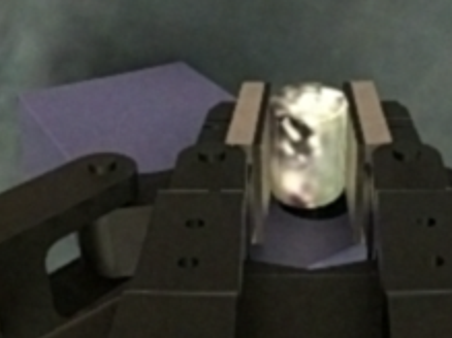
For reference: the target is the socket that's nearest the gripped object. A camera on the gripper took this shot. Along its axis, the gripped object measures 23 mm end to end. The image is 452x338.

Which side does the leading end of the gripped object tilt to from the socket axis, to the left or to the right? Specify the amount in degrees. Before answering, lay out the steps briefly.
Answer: Leading end at (307, 185)
20 mm back along its center line: (308, 112)
If it were straight, that would be at (315, 108)
The difference has a component of 5.9 px to the left
At about 4.68 px/mm, that's 5.9 / 4.68 = 1.3 mm
Its back end leans asin(1.3 / 20) = 4° that way, so its leading end points to the right
So: Right, 4°
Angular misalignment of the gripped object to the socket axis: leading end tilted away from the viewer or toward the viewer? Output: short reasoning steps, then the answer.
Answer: Leading end at (307, 185)
20 mm back along its center line: (308, 112)
If it were straight, that would be at (315, 108)
The difference has a component of 4.0 px toward the viewer
At about 2.1 px/mm, that's 4.0 / 2.1 = 1.9 mm
Its back end leans asin(1.9 / 20) = 5° that way, so its leading end points away from the viewer
So: Away
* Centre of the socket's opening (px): (315, 197)
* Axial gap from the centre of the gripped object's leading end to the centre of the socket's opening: 3.8 mm
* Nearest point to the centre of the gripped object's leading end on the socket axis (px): (316, 183)
